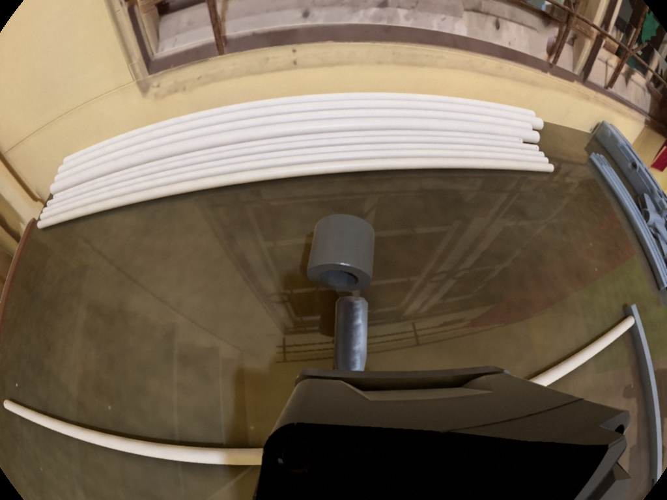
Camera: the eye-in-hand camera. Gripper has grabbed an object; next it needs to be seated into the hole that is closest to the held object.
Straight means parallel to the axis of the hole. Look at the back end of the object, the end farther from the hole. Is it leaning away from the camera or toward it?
Away

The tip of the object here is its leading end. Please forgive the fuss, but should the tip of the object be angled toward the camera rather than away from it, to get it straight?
No

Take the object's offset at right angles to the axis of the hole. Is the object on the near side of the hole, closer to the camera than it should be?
No

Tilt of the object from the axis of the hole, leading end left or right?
left

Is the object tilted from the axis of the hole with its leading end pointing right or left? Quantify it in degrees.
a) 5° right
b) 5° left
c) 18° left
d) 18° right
b
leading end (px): (351, 297)
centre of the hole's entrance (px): (338, 278)
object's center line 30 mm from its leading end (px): (350, 354)
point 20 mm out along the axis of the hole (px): (334, 314)
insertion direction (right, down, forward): [0.12, -0.86, 0.50]
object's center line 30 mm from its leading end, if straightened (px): (345, 353)
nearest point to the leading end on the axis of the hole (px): (337, 293)
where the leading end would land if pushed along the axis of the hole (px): (353, 283)
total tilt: 14°
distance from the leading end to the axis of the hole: 0.009 m
